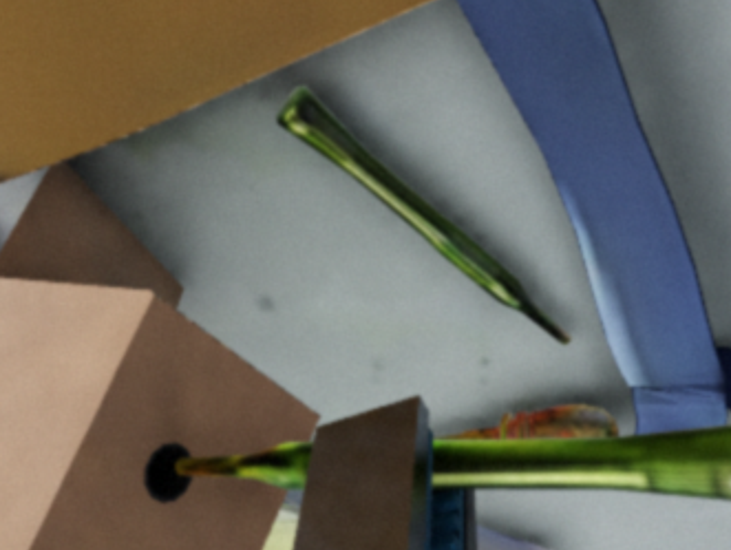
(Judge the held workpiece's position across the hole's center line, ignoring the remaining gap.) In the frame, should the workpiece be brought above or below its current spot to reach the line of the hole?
Below
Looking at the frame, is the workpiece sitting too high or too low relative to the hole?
Too high
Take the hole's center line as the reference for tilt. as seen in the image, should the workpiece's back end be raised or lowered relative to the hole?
it should be lowered.
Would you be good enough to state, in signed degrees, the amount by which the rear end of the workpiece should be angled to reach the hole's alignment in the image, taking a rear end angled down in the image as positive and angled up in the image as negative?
+12°
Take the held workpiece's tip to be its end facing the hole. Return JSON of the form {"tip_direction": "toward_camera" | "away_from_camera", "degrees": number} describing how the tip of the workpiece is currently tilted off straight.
{"tip_direction": "toward_camera", "degrees": 4}
